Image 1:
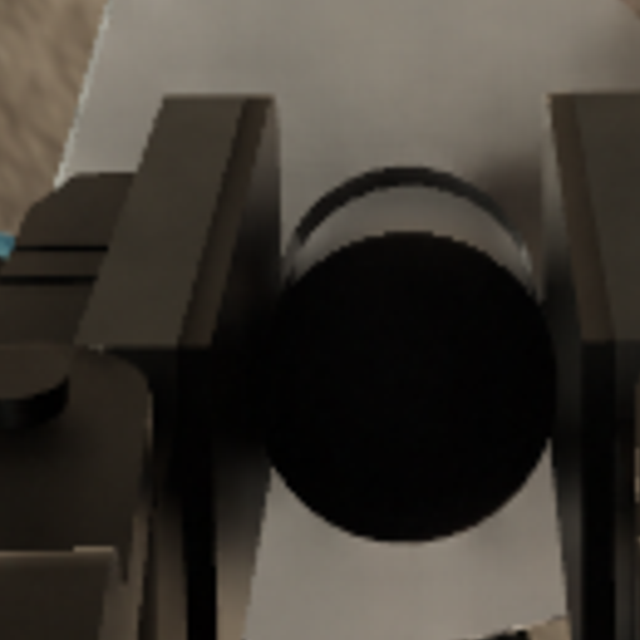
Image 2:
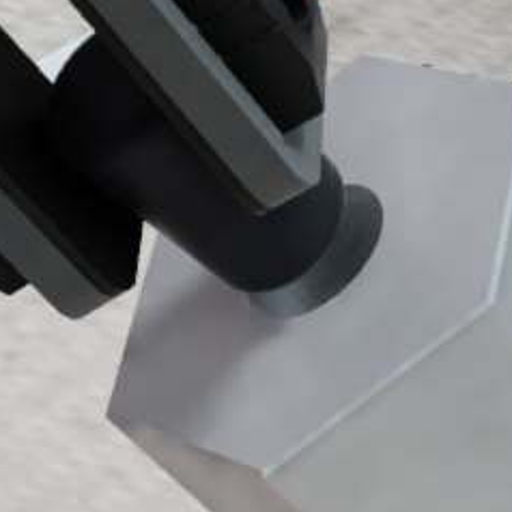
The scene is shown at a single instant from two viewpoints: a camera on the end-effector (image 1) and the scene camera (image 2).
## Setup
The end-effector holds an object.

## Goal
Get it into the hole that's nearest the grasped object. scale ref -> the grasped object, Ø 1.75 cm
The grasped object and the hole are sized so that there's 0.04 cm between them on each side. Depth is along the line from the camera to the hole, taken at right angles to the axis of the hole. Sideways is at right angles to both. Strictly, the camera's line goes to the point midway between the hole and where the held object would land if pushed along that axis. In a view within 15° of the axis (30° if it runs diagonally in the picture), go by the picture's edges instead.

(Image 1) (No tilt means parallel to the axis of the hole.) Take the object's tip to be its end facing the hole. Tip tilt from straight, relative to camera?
10° away from the camera.
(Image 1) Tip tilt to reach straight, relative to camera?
10° toward the camera.
